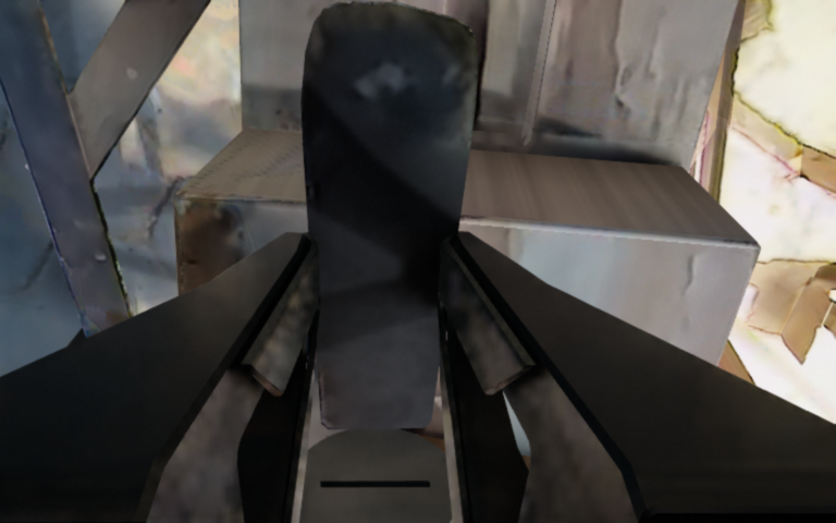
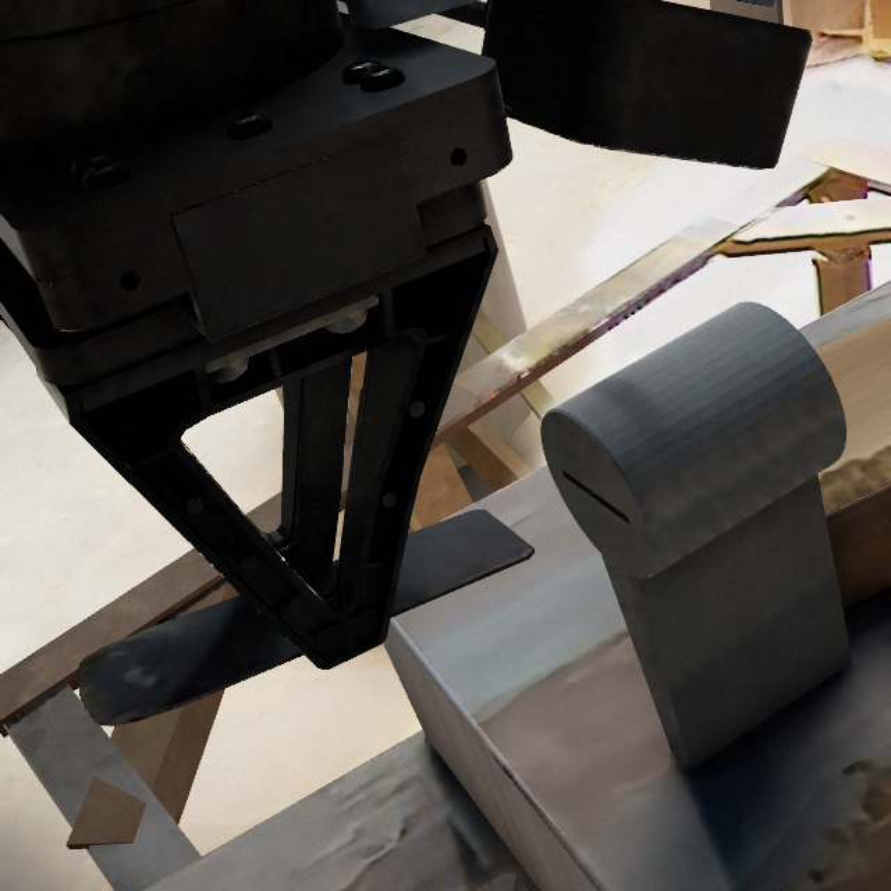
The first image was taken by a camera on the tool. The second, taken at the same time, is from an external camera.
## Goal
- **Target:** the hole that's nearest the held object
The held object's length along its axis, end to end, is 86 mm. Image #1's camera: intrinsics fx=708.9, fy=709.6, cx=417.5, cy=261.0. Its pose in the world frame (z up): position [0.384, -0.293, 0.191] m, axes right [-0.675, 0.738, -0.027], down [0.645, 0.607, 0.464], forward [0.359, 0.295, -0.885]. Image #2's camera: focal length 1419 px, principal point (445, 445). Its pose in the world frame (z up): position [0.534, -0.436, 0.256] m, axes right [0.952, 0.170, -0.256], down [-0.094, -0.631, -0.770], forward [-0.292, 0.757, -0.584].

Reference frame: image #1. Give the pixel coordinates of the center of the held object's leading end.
(375, 427)
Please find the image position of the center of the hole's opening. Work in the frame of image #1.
(375, 484)
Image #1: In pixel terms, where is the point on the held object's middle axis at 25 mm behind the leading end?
(379, 339)
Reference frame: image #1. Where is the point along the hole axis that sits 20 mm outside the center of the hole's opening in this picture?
(377, 413)
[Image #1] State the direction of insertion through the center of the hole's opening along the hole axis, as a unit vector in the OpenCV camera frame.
[-0.05, 0.88, 0.46]
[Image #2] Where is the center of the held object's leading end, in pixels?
(510, 530)
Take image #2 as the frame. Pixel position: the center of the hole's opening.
(594, 496)
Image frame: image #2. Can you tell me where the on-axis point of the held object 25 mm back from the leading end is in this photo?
(394, 575)
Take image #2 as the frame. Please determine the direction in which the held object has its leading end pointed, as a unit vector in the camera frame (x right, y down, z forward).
[0.88, -0.32, 0.34]
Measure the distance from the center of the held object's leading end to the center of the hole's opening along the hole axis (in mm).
19.3
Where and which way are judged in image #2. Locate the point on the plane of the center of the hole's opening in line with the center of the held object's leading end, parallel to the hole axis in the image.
(591, 482)
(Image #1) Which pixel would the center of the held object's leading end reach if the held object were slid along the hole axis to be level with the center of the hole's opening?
(373, 496)
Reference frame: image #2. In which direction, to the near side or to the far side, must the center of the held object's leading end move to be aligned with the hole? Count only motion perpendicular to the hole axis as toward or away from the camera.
Far side
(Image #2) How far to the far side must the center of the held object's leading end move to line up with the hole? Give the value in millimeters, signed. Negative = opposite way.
+2.4
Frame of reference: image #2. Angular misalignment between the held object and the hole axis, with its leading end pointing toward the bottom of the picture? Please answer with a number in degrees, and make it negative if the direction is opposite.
+8
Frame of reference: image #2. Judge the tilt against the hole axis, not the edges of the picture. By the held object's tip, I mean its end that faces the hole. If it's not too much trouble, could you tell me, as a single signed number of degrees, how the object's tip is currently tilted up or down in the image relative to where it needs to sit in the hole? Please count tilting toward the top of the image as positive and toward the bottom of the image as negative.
-8°
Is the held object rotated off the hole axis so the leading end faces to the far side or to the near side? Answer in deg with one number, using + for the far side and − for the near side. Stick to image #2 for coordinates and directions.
+6
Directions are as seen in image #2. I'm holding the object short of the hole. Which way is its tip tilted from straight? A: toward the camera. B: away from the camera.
B
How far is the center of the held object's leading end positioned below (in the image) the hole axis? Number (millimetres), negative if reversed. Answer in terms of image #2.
-2.7
